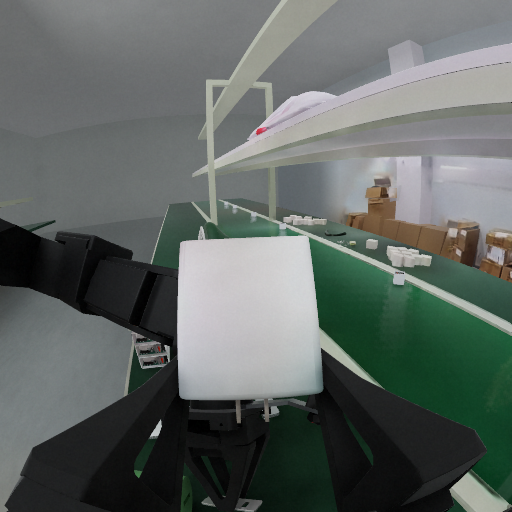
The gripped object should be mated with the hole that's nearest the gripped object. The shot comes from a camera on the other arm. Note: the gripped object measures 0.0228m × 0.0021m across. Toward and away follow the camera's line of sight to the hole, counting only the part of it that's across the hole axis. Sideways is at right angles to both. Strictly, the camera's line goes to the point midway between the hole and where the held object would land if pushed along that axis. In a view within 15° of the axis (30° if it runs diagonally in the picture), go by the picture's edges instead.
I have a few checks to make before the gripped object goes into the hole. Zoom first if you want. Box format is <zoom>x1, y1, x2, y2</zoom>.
<zoom>140, 372, 280, 512</zoom>
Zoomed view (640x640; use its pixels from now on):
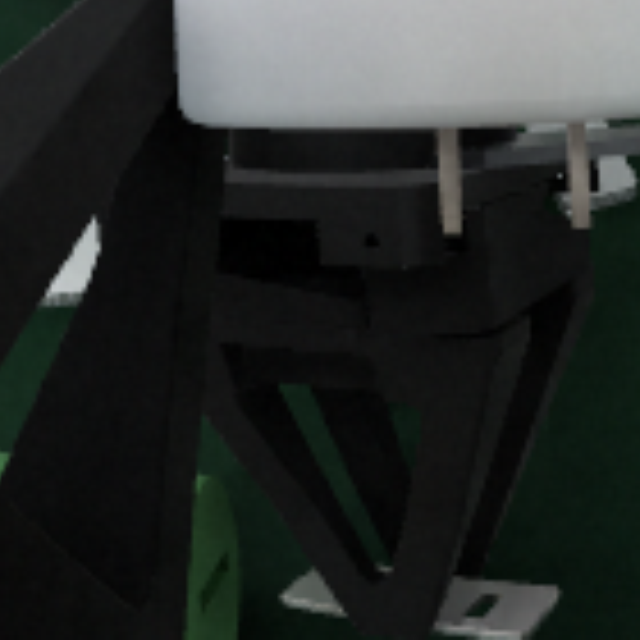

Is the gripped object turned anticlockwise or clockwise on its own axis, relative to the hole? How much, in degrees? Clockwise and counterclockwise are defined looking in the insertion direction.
1 degree anticlockwise

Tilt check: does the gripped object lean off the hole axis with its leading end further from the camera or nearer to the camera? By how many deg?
17 degrees further

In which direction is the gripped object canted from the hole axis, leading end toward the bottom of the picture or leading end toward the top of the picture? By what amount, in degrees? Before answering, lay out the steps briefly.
Leading end at (304, 579)
50 mm back along its center line: (540, 613)
If it were straight, that would be at (551, 575)
The difference has a component of 37.3 px toward the bottom of the picture
At about 4.41 px/mm, that's 37.3 / 4.41 = 8.5 mm
Its rear end leans asin(8.5 / 50) = 10° that way, so its leading end points toward the top of the picture
=> 10 degrees up

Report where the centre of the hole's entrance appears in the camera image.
(214, 582)

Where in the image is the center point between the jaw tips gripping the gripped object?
(419, 612)

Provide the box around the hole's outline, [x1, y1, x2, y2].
[198, 550, 228, 616]

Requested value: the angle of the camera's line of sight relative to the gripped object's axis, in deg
64

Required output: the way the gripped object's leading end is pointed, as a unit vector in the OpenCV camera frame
[-0.95, 0.17, 0.25]

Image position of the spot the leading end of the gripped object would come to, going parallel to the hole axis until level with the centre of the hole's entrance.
(218, 574)
